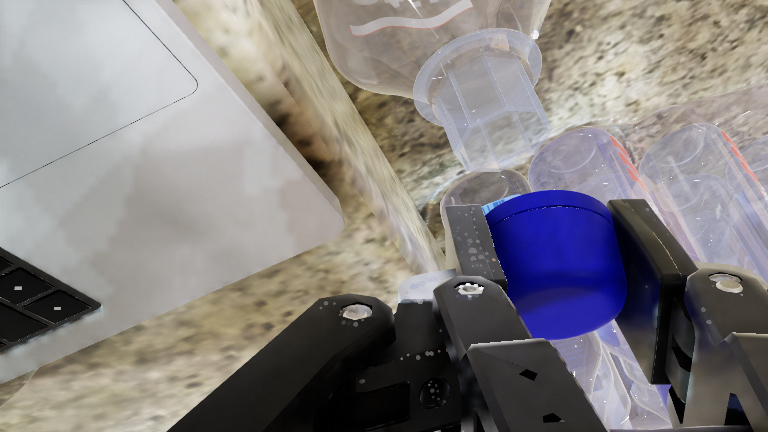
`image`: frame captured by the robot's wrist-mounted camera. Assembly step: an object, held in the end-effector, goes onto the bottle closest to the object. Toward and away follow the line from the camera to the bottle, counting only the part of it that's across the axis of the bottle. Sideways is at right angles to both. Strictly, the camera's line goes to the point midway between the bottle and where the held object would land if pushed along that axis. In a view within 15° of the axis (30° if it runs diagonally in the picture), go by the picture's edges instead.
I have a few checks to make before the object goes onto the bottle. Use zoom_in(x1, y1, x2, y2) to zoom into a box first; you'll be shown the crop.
zoom_in(360, 80, 680, 400)
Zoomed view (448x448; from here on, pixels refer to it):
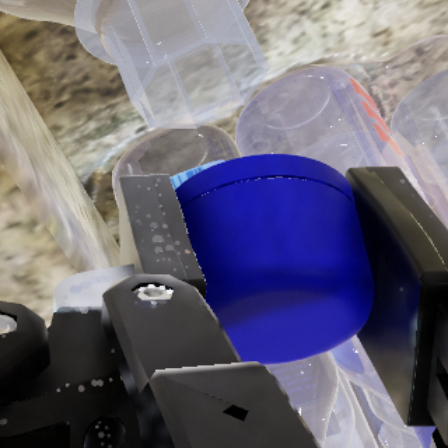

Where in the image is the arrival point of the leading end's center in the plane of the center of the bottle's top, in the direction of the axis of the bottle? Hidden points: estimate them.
[204, 91]

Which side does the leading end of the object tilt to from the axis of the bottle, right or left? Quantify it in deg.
right, 11 degrees

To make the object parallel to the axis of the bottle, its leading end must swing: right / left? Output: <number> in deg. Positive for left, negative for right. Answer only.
11

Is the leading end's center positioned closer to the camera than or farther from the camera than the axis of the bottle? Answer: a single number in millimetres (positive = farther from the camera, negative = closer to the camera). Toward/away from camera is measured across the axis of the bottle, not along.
2.0

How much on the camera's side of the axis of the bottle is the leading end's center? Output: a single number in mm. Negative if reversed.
-2.0

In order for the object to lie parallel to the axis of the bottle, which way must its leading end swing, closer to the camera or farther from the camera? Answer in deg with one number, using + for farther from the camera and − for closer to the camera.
-6

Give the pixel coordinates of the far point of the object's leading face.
[273, 256]

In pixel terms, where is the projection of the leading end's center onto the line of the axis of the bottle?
[252, 204]

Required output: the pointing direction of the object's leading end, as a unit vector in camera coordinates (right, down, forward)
[-0.02, -0.81, 0.58]

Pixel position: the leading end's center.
[255, 210]

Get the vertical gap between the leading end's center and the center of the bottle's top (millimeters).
24.4 mm

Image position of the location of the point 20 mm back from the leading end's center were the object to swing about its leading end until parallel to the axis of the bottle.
[304, 322]
